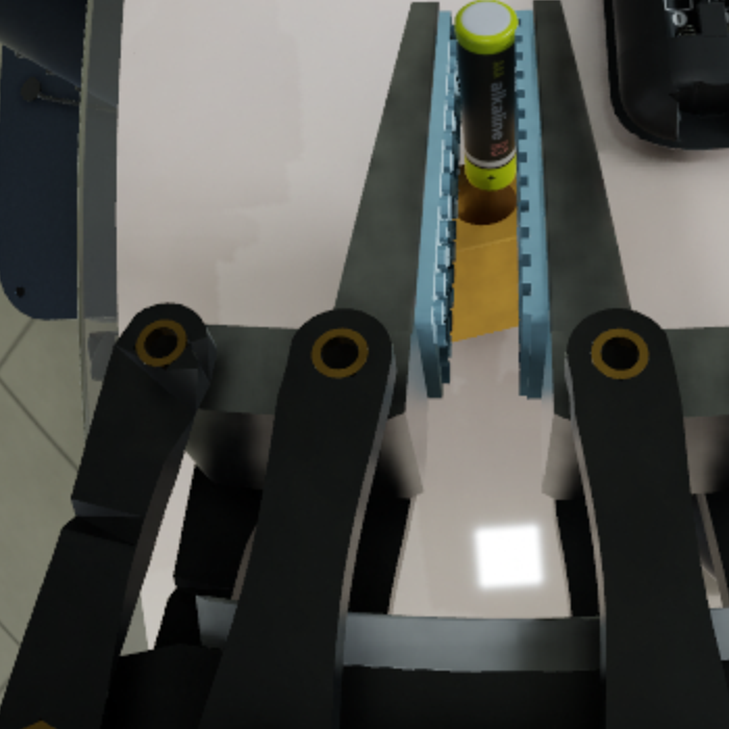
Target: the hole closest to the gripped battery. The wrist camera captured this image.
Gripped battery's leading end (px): [490, 174]
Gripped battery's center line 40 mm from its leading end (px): [486, 36]
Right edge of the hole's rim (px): [517, 198]
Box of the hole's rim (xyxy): [450, 177, 516, 225]
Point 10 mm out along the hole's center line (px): [481, 163]
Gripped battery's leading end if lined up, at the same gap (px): [483, 197]
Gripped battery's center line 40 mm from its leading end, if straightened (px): [480, 5]
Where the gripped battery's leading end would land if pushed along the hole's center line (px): [491, 177]
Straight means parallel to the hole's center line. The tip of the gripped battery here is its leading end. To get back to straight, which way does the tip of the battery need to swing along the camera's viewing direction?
Toward the camera
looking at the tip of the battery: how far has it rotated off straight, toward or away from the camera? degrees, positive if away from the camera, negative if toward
+12°
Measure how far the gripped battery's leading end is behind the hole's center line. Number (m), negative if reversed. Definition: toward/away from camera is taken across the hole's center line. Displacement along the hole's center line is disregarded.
0.0065
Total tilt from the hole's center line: 12°
